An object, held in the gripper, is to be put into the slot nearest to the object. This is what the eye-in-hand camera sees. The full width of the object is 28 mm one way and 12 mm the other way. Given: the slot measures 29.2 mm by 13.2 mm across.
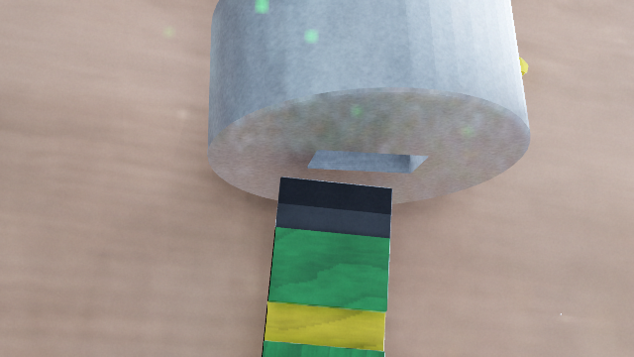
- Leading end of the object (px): (334, 189)
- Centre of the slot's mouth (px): (366, 162)
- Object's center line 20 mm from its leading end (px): (328, 266)
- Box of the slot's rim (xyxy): [306, 149, 429, 173]
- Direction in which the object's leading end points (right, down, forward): [0.08, -0.94, 0.33]
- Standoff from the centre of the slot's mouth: 7.1 mm
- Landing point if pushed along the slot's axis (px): (333, 163)
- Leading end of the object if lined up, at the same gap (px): (368, 188)
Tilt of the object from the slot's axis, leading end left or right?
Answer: Right
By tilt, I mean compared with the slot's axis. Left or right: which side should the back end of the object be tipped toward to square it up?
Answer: Right
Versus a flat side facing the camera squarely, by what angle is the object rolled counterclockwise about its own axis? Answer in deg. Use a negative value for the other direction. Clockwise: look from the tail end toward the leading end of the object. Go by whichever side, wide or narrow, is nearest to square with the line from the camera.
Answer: -5
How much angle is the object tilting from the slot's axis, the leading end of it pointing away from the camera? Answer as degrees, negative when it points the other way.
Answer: 1
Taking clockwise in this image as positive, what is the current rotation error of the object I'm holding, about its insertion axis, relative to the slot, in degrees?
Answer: -8°
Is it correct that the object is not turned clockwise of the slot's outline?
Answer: Yes
